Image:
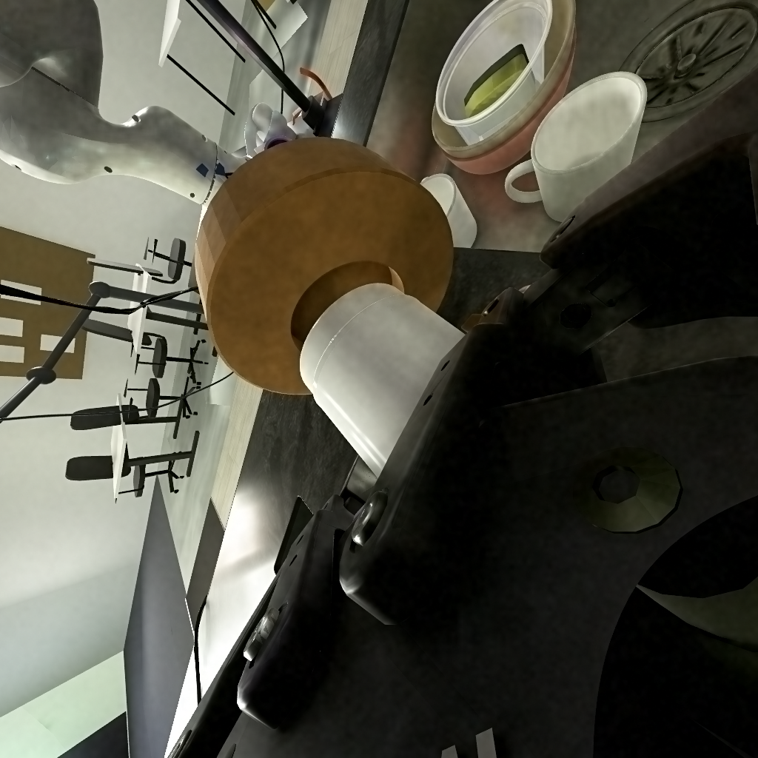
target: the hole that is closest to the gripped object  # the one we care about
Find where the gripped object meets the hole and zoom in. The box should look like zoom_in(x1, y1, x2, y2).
zoom_in(190, 180, 480, 470)
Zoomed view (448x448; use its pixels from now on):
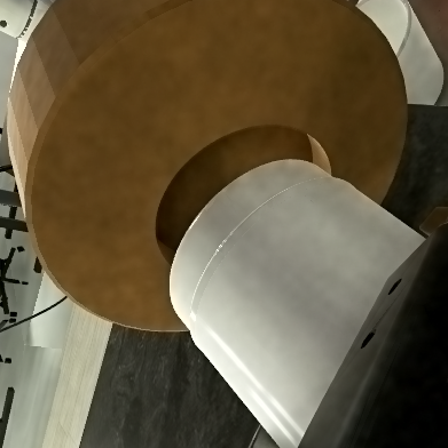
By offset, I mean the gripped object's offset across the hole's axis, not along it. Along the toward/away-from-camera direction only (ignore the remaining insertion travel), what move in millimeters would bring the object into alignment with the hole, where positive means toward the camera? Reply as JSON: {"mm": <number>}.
{"mm": -4.6}
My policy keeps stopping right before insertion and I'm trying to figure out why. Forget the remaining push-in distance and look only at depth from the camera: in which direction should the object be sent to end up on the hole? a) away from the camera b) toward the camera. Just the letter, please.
a
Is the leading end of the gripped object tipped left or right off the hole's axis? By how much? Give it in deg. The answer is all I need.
left, 12°
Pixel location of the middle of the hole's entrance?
x=250, y=216
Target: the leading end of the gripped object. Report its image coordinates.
x=255, y=250
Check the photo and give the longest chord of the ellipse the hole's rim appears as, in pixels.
192 px
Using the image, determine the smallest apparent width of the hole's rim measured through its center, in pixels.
135 px
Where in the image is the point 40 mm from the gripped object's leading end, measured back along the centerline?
x=337, y=327
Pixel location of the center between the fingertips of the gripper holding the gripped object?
x=366, y=336
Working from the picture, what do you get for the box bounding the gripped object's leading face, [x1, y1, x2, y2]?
[167, 156, 326, 322]
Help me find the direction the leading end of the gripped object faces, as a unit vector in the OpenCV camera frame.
[-0.65, -0.64, 0.40]
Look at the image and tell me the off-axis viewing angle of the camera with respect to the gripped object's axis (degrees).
56°
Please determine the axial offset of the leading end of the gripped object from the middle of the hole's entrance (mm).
18.0 mm
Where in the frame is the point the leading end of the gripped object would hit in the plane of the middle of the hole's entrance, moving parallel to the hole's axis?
x=234, y=216
